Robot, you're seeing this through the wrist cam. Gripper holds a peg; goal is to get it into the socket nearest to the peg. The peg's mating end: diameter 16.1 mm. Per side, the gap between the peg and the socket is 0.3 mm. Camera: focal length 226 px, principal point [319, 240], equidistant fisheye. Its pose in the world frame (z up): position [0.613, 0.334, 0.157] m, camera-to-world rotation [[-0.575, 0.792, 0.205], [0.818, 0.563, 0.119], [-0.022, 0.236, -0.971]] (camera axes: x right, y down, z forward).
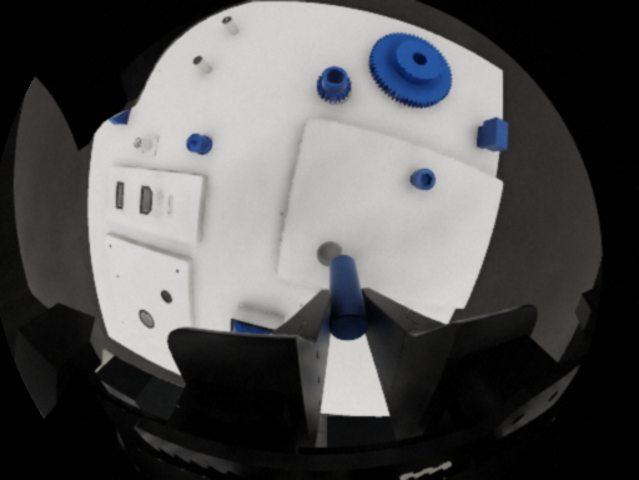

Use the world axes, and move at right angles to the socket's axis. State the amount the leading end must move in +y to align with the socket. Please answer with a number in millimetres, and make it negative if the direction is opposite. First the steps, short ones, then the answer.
Move right ≈ -6.6 mm, along [-0.70, 0.71, 0.00]
Move away from the camera ≈ -4.7 mm, along [0.71, 0.70, 0.00]
y: -6.6 × 0.71 + -4.7 × 0.7 = -8.0 mm
=> -8.0
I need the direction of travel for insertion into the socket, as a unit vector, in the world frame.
[0.00, 0.00, -1.00]
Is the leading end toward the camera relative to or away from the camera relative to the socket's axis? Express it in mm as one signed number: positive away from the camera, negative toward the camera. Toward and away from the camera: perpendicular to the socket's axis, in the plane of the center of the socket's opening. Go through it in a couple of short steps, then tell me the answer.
Leading end at [342, 266], socket at [330, 254]
Gap along the axis ≈ 12.2 mm
Pushed straight in, it lands at [341, 259]
Its miss has a component of 7.0 px away from the camera
Scale that way ≈ 1.49 px/mm
Offset = 7.0 / 1.49 = 4.7 mm
=> +4.7
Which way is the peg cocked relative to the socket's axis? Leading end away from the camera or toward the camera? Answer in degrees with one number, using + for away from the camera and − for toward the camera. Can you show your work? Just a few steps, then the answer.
Leading end at [342, 266]
30 mm back along its center line: [346, 298]
If it were straight, that would be at [347, 288]
The difference has a component of 10.3 px away from the camera
At about 1.86 px/mm, that's 10.3 / 1.86 = 5.5 mm
Its tail end leans asin(5.5 / 30) = 11° that way, so its leading end points toward the camera
=> -11
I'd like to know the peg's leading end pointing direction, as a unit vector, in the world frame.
[-0.16, -0.10, -0.98]
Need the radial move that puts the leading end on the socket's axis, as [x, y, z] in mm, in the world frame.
[1.3, -7.9, 0.0]
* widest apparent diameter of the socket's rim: 26 px
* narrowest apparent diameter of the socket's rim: 25 px
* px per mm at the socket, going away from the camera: 1.5
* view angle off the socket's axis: 17 degrees
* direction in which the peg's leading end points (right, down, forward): [0.03, -0.42, 0.91]
